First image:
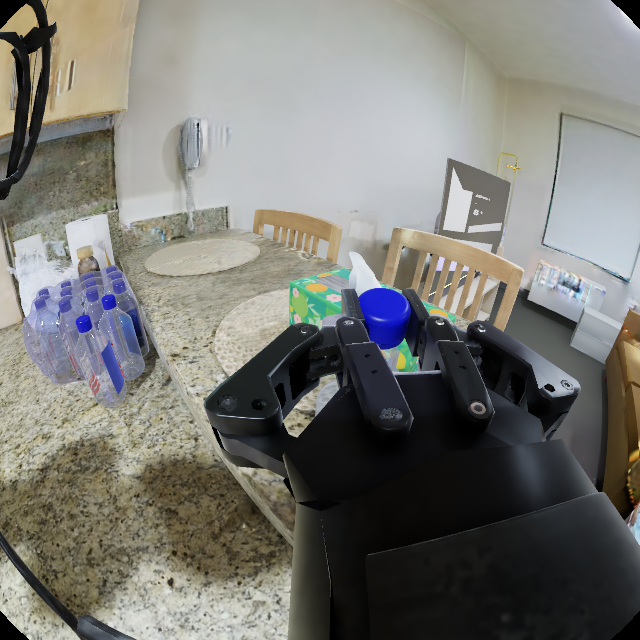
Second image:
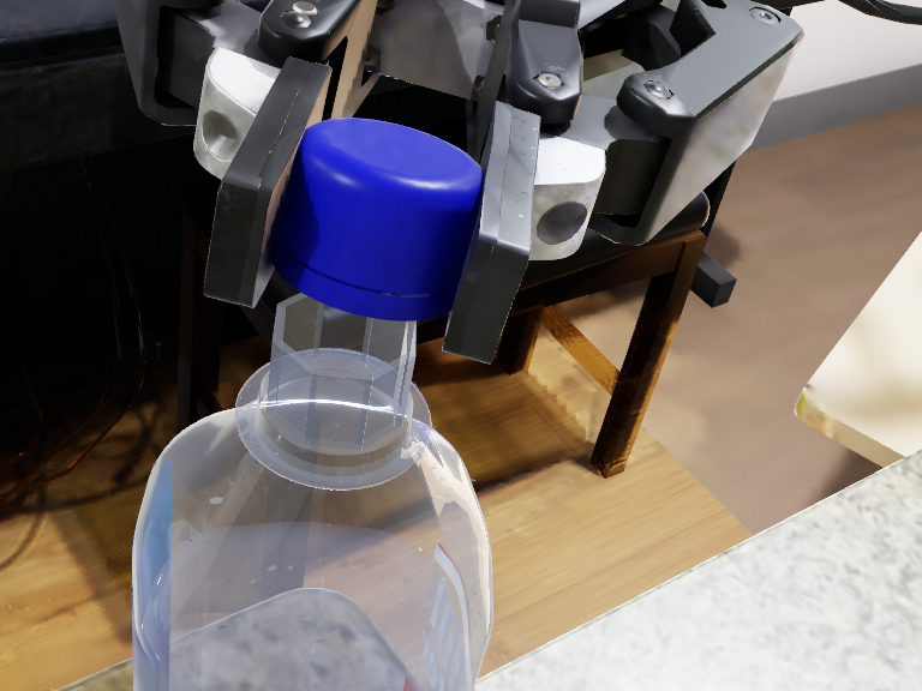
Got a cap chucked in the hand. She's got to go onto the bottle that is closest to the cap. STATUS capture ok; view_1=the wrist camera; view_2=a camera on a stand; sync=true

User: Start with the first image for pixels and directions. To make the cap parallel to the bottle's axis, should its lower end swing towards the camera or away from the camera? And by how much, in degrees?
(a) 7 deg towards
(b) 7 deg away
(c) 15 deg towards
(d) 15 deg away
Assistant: c
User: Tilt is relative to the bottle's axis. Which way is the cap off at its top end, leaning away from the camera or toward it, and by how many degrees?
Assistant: Toward the camera, 15°
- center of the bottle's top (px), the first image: (379, 347)
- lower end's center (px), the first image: (379, 330)
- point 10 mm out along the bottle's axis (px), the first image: (382, 333)
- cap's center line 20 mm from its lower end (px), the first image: (384, 302)
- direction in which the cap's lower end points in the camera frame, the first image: [0.02, 0.72, 0.69]
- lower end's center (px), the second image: (365, 275)
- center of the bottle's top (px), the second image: (345, 329)
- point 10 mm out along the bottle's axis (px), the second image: (352, 279)
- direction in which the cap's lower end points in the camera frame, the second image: [-0.26, 0.86, 0.43]
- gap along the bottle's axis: 1.16 cm
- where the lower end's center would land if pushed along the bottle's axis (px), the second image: (357, 332)
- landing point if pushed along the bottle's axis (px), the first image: (376, 347)
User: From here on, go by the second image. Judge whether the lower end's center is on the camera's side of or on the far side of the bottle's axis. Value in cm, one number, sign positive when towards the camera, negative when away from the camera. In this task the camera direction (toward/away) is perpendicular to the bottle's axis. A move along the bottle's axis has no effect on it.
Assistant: 0.05
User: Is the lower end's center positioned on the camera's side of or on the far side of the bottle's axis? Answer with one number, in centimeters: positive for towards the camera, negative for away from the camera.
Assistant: 0.05
